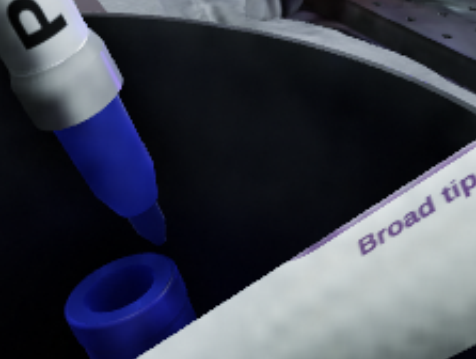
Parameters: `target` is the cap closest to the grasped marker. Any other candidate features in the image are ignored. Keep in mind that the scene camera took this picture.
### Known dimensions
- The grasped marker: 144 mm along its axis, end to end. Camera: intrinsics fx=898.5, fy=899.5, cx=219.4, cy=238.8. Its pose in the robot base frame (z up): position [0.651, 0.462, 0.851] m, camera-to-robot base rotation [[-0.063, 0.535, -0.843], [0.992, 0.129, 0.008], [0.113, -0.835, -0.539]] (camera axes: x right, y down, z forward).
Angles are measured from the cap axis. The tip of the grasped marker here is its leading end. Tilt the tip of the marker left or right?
Left
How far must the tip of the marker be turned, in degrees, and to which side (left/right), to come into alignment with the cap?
5.0 degrees, left
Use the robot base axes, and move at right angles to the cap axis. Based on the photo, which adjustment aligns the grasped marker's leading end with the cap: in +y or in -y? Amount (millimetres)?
-y, 6.1 mm
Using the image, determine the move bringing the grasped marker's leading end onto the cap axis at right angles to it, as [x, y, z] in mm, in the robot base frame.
[3.1, -6.1, -3.0]
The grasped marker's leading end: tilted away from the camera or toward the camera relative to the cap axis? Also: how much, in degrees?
Away, 6.4°
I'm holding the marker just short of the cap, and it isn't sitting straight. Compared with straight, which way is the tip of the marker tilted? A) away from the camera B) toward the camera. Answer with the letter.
A
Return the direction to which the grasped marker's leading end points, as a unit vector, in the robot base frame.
[-0.14, 0.47, -0.87]
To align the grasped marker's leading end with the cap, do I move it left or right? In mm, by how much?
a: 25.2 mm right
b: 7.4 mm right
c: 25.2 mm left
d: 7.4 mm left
d
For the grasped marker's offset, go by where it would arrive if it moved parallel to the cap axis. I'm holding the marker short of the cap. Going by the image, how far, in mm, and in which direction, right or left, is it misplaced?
7.4 mm, right
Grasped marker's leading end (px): (160, 241)
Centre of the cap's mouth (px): (119, 287)
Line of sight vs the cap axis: 60.7°
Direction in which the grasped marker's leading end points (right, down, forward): [0.38, 0.72, 0.59]
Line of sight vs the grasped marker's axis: 55.8°
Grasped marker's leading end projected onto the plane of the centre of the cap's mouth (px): (169, 261)
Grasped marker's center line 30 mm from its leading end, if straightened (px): (64, 30)
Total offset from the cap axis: 7.5 mm
